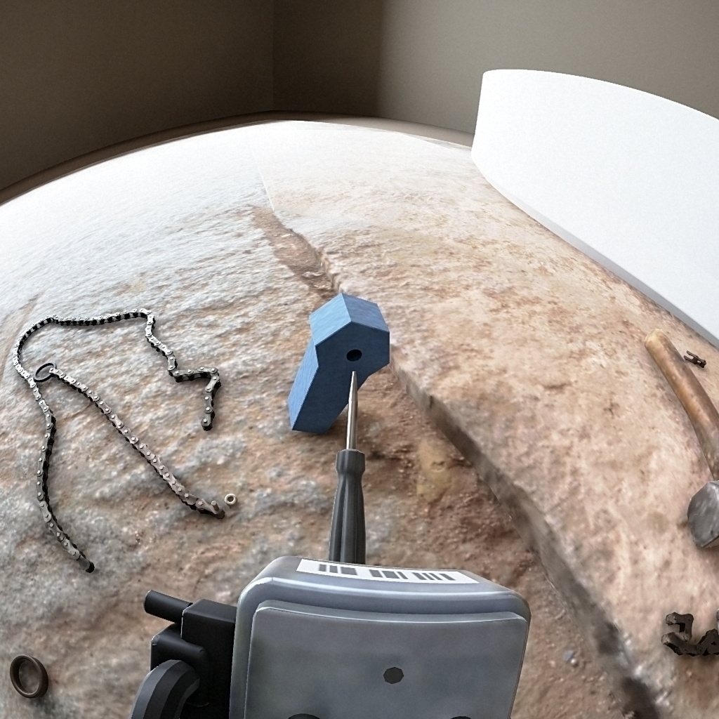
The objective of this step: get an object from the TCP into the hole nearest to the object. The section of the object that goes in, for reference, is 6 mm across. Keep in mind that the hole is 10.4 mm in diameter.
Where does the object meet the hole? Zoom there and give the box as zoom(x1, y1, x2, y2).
zoom(300, 330, 400, 430)
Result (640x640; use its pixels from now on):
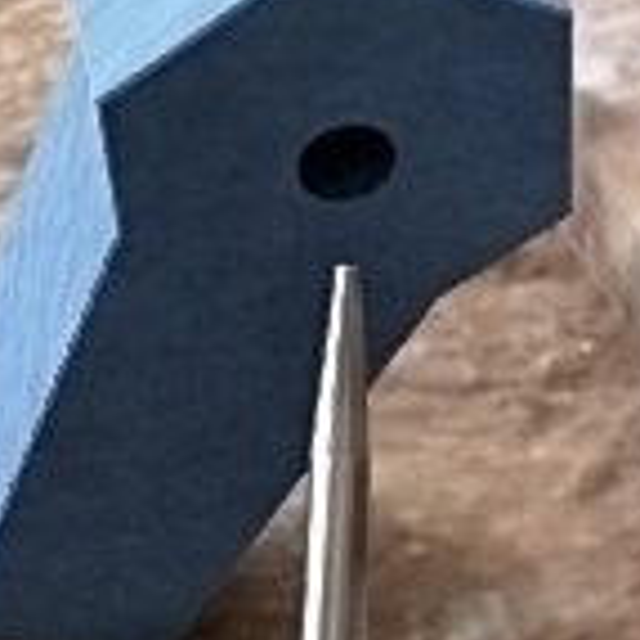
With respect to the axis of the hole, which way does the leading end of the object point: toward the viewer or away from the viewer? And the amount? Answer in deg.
15° toward
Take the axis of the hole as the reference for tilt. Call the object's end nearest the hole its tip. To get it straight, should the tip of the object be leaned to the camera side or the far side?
Lean it 15° to the far side.
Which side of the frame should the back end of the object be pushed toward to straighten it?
Right
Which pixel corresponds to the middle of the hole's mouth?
(346,163)
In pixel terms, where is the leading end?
(347,270)
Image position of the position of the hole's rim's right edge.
(395,148)
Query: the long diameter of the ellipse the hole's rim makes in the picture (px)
100
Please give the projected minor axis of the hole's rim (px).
73
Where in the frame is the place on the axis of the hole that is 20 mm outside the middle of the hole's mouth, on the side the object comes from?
(390,301)
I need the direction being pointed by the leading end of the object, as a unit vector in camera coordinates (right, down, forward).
[0.03, -0.87, 0.49]
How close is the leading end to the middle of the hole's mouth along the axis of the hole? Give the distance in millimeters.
13.6 mm
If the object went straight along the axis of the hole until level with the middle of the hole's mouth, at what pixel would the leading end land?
(320,178)
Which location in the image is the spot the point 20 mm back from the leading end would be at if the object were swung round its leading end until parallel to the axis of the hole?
(393,420)
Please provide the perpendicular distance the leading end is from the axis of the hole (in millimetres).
3.1
